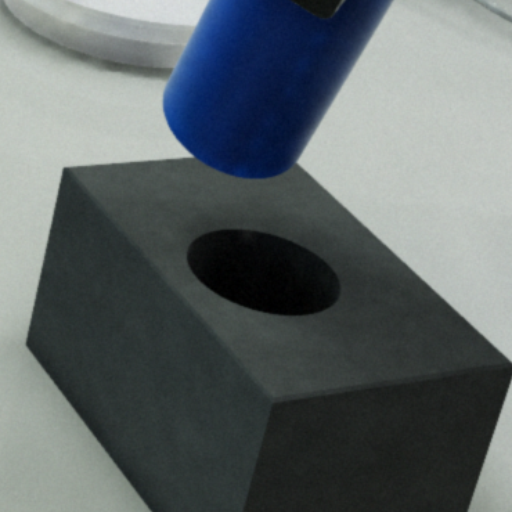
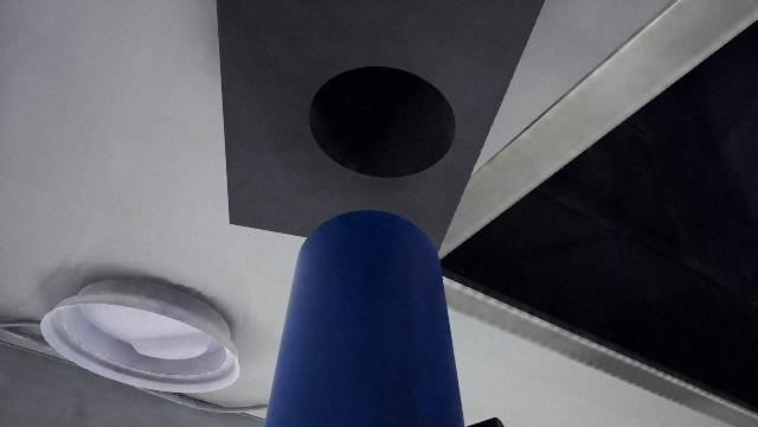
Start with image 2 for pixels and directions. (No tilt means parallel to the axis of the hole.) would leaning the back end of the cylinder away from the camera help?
yes
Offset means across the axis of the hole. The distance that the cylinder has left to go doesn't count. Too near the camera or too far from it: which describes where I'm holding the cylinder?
Too far from it.
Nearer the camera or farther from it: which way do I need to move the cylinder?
Nearer the camera.
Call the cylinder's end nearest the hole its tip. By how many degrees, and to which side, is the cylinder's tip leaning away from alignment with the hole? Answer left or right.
4 degrees, left
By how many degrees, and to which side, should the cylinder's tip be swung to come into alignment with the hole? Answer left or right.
4 degrees, right
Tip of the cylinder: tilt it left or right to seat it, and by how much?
Right by 4°
